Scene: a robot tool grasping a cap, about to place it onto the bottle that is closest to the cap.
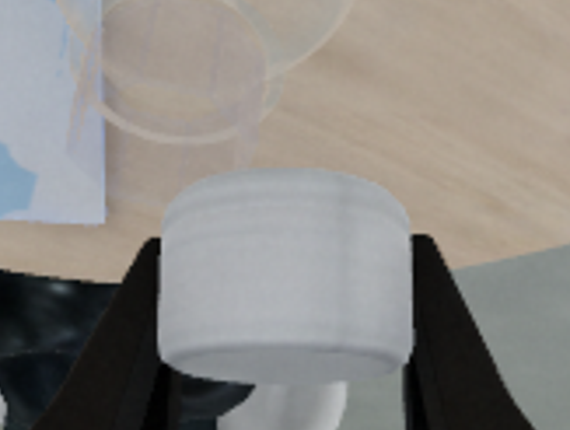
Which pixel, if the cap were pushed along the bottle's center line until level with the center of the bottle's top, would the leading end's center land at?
x=288, y=165
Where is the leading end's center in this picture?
x=286, y=206
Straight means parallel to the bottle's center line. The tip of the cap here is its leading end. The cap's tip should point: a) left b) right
b
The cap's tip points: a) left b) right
a
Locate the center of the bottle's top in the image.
x=158, y=148
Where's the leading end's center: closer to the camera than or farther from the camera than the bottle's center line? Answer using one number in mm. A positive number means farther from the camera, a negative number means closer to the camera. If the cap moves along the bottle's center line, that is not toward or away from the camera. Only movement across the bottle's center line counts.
0.6
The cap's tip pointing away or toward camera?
toward
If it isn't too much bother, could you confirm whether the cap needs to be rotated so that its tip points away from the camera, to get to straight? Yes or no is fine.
Yes
